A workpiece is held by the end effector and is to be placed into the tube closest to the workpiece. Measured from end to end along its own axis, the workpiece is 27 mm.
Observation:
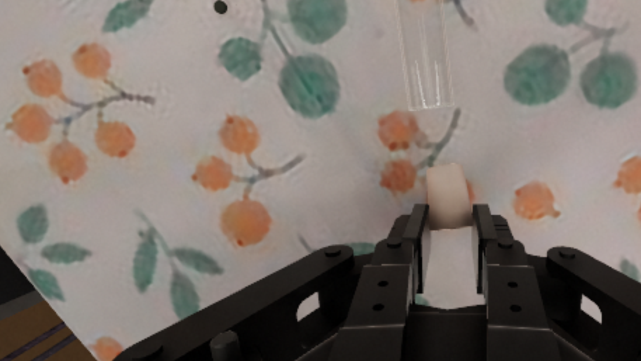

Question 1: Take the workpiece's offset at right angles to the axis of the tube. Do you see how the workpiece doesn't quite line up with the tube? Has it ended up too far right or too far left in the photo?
It's ended up too far right.
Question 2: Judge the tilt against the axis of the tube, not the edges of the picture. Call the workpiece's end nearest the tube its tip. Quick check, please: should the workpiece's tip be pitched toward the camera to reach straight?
Yes
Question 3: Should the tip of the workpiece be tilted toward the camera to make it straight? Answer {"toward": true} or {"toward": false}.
{"toward": true}
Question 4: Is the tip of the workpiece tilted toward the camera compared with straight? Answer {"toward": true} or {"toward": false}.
{"toward": false}
